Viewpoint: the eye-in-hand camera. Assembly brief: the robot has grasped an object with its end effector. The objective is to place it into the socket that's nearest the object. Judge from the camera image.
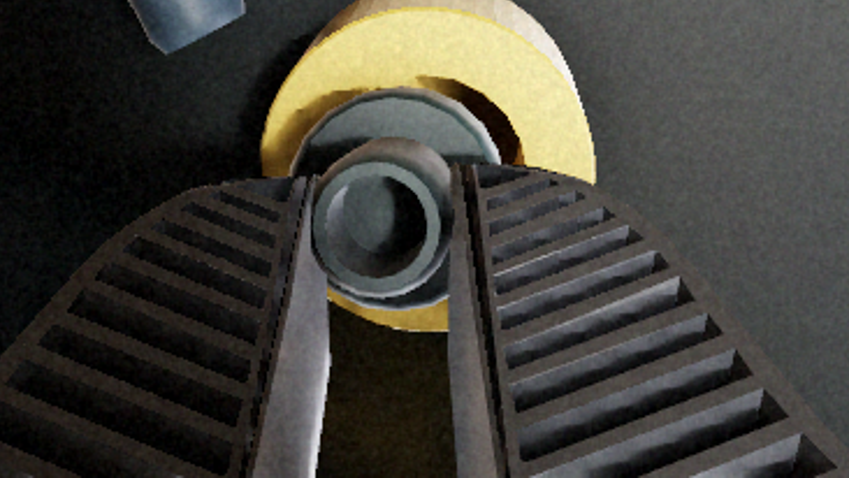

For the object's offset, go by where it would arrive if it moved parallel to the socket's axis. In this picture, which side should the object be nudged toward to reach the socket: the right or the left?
It should be nudged toward the right.
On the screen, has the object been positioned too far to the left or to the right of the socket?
It has been positioned too far to the left.
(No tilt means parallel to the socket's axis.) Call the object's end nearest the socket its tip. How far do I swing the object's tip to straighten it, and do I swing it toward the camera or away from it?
11°, toward the camera
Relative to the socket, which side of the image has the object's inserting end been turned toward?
Right
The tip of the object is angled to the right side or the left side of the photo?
It is angled to the right side.
